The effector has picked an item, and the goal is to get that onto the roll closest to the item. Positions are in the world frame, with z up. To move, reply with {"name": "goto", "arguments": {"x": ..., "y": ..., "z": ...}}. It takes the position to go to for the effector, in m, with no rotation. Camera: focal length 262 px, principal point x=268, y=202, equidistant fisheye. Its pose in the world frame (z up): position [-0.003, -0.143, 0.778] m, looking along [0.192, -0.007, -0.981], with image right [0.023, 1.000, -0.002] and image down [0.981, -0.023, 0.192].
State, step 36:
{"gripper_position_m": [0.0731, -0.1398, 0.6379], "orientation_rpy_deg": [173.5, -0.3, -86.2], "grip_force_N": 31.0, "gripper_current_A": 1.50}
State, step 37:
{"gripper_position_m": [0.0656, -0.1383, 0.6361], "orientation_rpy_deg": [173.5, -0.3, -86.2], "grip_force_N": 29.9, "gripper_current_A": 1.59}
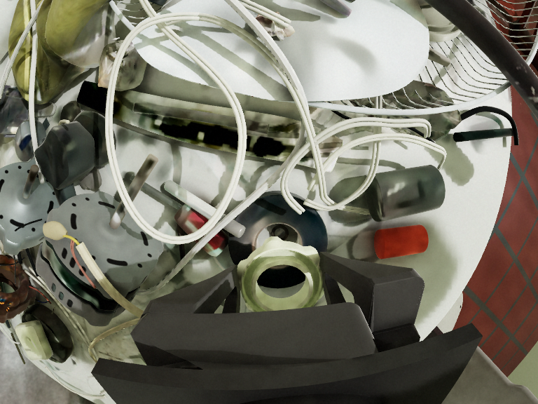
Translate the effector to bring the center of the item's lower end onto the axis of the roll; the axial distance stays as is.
{"name": "goto", "arguments": {"x": 0.0603, "y": -0.1384, "z": 0.6361}}

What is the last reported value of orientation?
[173.5, -0.3, -86.2]
